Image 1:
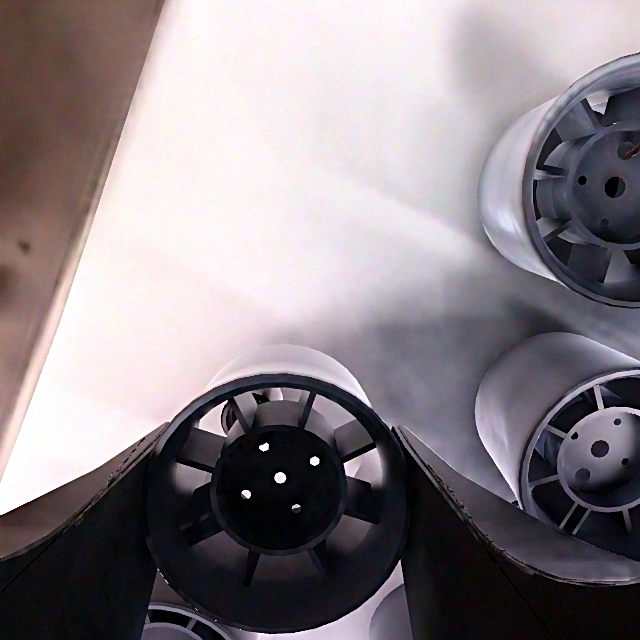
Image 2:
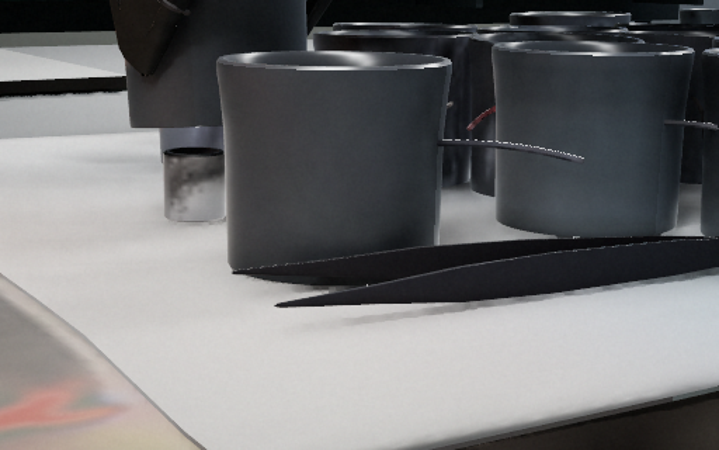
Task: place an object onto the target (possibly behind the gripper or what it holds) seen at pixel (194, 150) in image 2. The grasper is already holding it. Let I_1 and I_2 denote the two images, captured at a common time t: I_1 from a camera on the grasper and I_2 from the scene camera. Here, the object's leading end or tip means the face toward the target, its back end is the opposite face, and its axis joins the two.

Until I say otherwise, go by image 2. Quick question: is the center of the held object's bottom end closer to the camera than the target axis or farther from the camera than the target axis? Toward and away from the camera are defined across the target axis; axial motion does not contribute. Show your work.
Image 2: leading end at [220, 123], target at [194, 150]
Image 1: leading end at [284, 431], target at [249, 421]
Let g be the gap along the axis, d the offset away from image 2's camera, and s the offset to the right in image 2
s ≈ 7.6 mm
In image 2 it looks 8.0 mm out along the axis: 0.99 g + 0.14 d = 8.0
In image 1 it looks 0.2 mm out along the axis: 0.39 g - 0.79 d + 0.47 s = 0.2
Solving: g = 7.0 mm, d = 7.7 mm
So: Farther
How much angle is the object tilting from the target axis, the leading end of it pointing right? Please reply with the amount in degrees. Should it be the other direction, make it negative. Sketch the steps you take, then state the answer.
Leading end at [220, 123]
30 mm back along its center line: [214, 19]
If it were straight, that would be at [219, 19]
The difference has a component of 4.7 px left
At about 3.47 px/mm, that's 4.7 / 3.47 = 1.4 mm
Its back end leans asin(1.4 / 30) = 3° that way, so its leading end points right
So: 3
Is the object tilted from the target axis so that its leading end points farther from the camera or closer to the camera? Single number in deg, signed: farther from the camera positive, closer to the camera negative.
-5
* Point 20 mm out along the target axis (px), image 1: [240, 449]
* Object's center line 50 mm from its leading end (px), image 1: [277, 508]
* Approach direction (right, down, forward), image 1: [0.00, -0.21, 0.98]
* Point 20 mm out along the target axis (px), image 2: [193, 81]
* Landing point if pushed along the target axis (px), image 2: [220, 147]
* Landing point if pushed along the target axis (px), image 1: [285, 422]
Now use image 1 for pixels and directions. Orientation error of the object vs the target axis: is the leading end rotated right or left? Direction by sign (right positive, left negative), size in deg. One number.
-1
